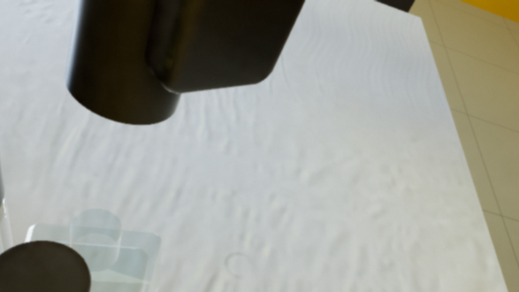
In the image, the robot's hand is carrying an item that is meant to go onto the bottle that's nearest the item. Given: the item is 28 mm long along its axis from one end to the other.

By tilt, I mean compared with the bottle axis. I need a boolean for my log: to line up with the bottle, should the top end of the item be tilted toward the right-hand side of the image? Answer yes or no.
no
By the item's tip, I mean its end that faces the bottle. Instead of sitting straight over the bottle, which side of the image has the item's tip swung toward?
Left
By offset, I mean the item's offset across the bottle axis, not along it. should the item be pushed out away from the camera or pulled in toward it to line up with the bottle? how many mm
pushed out away from the camera, 4 mm
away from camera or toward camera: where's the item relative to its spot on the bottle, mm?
toward camera, 4 mm
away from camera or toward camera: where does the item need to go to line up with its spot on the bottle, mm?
away from camera, 4 mm
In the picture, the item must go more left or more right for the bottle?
More left
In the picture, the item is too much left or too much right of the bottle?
Too much right
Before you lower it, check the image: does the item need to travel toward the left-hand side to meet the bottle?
Yes
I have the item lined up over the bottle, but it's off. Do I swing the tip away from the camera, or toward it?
Away from the camera.
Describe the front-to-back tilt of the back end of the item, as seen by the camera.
Leaning away from the camera
